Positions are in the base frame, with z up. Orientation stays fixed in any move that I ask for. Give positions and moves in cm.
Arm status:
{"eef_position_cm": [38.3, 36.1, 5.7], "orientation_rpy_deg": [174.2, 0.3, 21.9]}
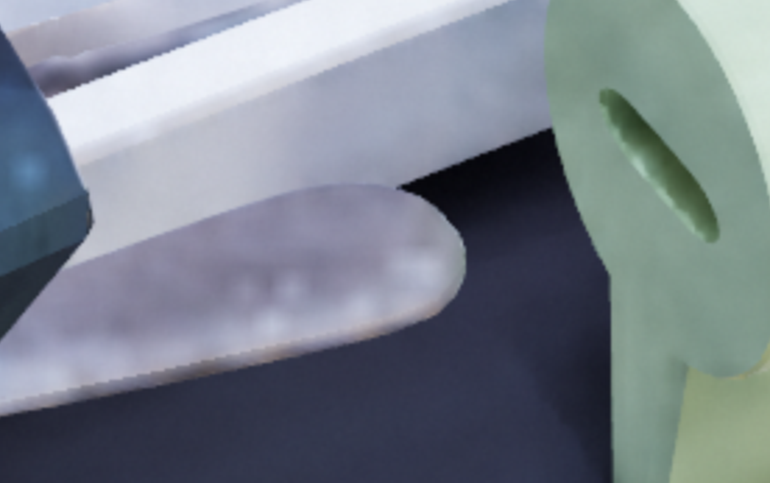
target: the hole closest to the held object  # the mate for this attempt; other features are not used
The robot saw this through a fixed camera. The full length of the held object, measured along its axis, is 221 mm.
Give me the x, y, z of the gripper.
[38.3, 36.1, 5.7]
